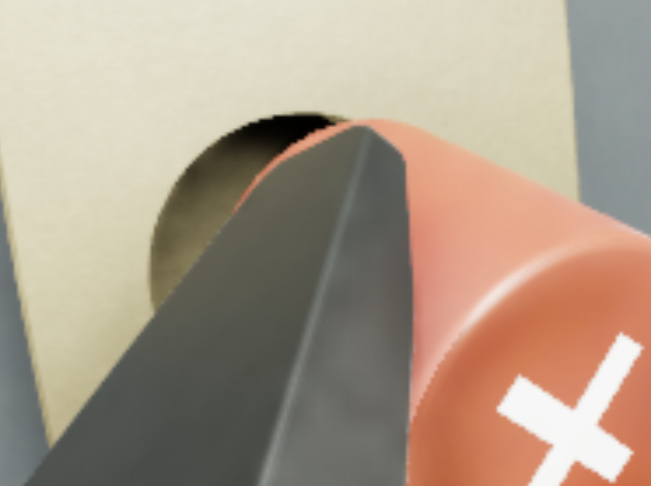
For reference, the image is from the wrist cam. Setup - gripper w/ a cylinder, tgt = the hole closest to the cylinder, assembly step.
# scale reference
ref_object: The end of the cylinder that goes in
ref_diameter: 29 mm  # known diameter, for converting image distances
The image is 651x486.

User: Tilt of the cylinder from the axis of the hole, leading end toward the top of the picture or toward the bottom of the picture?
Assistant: Up
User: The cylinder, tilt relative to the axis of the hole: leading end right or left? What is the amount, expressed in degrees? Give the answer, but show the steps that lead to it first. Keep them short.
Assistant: Leading end at x=352, y=273
30 mm back along its center line: x=564, y=420
If it were straight, that would be at x=491, y=369
The difference has a component of 83.7 px right
At about 13.33 px/mm, that's 83.7 / 13.33 = 6.3 mm
Its back end leans asin(6.3 / 30) = 12° that way, so its leading end points left
Answer: 12° left
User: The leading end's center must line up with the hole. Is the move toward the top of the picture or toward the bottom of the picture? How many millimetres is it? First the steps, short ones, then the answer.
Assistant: Leading end at x=352, y=273, hole at x=304, y=269
Gap along the axis ≈ 10.6 mm
Pushed straight in, it lands at x=319, y=251
Its miss has a component of 17.7 px toward the top of the picture
Scale that way ≈ 9.95 px/mm
Offset = 17.7 / 9.95 = 1.8 mm
Answer: 1.8 mm down
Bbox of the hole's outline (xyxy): [148, 112, 449, 417]
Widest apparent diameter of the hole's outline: 310 px
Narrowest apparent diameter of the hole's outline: 295 px
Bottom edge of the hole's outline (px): x=305, y=419
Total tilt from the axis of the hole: 15°
